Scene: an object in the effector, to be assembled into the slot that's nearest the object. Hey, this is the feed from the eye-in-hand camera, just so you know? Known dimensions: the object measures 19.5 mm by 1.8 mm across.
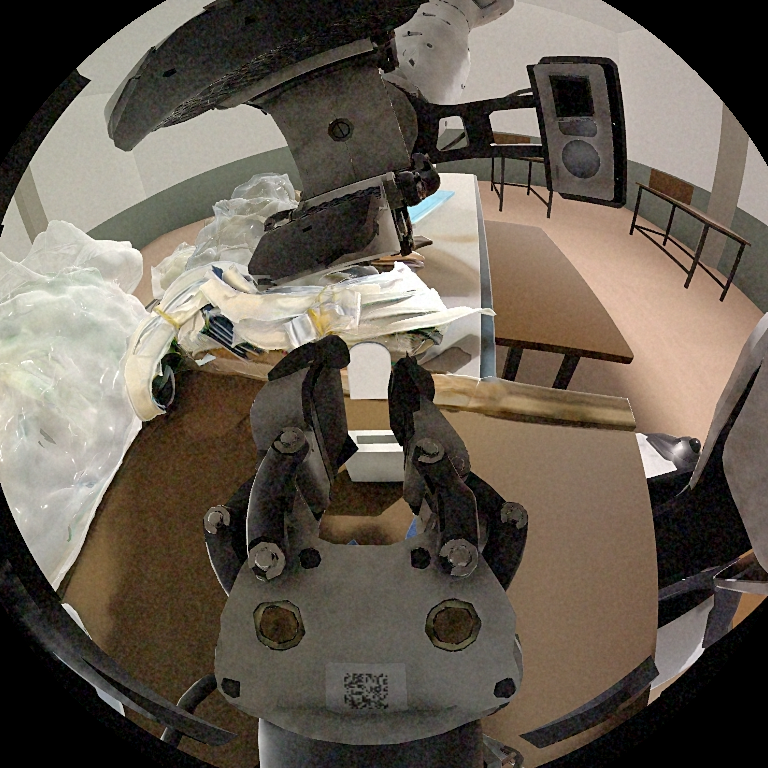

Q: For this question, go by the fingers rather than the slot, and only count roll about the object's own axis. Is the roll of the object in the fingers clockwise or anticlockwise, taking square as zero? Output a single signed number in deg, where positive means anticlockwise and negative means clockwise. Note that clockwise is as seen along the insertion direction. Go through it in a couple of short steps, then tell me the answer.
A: Across its lower end, its midline runs from (350, 398) to (391, 397)
Square in the fingers, that would run from (350, 398) to (391, 397)
So it's rolled about 0°
Answer: 0
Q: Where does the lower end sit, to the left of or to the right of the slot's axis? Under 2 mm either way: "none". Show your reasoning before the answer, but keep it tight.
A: Lower end at (370, 397), slot at (376, 439)
Gap along the axis ≈ 27.9 mm
Pushed straight in, it lands at (377, 430)
Its miss has a component of 1.8 px to the right
Scale that way ≈ 1.83 px/mm
Offset = 1.8 / 1.83 = 1.0 mm
Answer: none
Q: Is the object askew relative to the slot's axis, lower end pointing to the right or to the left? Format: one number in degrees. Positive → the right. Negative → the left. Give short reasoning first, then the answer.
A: Lower end at (370, 397)
30 mm back along its center line: (368, 354)
If it were straight, that would be at (361, 350)
The difference has a component of 5.7 px to the right
At about 2.45 px/mm, that's 5.7 / 2.45 = 2.3 mm
Its tail end leans asin(2.3 / 30) = 4° that way, so its lower end points to the left
Answer: -4
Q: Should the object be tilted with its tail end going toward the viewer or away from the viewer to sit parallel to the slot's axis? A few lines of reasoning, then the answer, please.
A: If it were straight, the object would be seen about 42° from end-on
It's seen about 35° from end-on
Its tail end leans 42 - 35 = 7° toward the viewer, so its lower end points away from the viewer
Answer: away
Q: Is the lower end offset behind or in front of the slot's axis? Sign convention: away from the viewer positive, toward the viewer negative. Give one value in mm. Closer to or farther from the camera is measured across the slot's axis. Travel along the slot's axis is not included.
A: +5.7
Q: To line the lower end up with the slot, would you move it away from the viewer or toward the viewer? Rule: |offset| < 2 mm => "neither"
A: toward
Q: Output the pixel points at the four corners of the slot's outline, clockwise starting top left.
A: (356, 435), (398, 434), (398, 443), (355, 444)
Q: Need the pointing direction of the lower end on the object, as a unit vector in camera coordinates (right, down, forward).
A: [-0.01, 0.61, 0.79]
